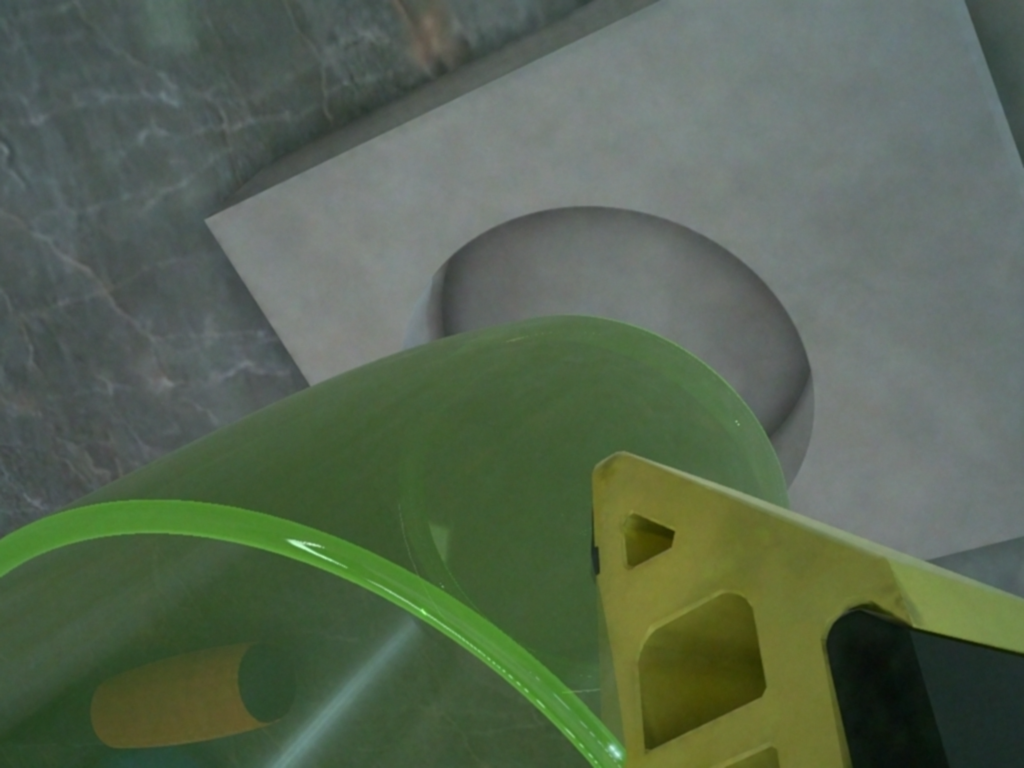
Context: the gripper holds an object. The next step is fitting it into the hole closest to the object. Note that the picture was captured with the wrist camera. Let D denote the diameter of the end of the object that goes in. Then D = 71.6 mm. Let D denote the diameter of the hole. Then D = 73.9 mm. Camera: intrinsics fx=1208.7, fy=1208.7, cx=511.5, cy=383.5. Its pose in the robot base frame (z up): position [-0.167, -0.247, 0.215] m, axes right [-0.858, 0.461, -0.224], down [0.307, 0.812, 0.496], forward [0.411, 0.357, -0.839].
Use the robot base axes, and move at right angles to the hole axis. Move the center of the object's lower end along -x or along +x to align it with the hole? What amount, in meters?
+x, 0.0046 m
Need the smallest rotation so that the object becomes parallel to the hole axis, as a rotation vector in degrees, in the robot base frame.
[-12, -3, 0]
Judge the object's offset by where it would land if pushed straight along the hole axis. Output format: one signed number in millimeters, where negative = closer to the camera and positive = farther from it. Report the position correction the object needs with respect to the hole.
3.4
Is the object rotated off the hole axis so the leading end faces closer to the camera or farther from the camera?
Farther
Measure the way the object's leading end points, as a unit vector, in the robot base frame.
[-0.05, 0.21, -0.98]
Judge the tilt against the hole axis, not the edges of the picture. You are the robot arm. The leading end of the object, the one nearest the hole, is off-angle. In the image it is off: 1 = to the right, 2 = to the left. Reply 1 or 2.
1
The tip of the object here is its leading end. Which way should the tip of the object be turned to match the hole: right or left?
Left
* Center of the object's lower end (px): [588, 506]
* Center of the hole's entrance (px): [600, 401]
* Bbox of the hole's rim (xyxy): [400, 206, 812, 566]
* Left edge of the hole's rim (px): [403, 340]
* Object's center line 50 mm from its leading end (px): [455, 685]
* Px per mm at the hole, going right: 5.6
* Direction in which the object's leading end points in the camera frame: [0.36, -0.33, 0.87]
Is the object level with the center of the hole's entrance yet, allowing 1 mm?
No
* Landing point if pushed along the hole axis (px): [622, 391]
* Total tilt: 13°
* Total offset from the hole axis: 0.0046 m
